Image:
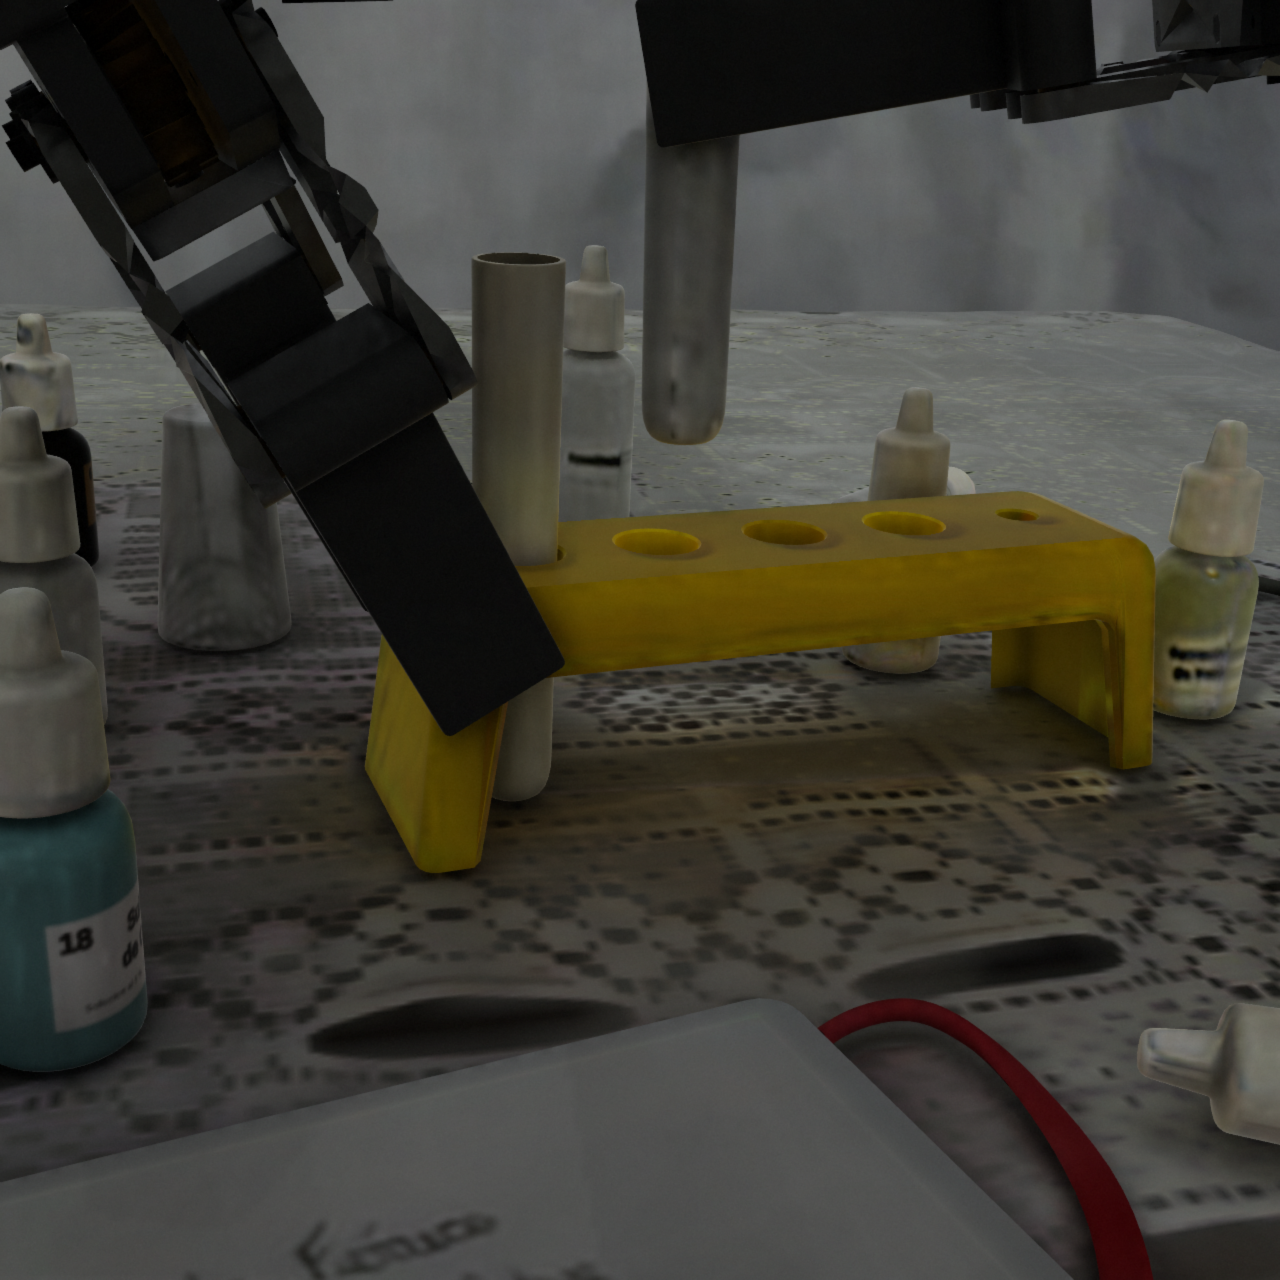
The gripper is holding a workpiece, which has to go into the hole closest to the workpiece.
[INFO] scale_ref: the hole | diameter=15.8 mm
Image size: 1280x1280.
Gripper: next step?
Move the workpiece 0.38 cm left and 0.62 cm towards the camera. Then push it straight in.
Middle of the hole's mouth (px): x=656, y=541
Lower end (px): x=682, y=439
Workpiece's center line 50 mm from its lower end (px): x=691, y=164
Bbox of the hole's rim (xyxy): [615, 529, 698, 554]
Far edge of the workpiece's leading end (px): x=682, y=432
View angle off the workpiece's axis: 77°
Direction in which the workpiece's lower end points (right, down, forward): [-0.02, 0.94, 0.35]
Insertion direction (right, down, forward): [-0.05, 0.93, 0.35]
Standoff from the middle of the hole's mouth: 1.84 cm
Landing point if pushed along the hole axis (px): x=677, y=533
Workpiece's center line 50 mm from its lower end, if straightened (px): x=698, y=164
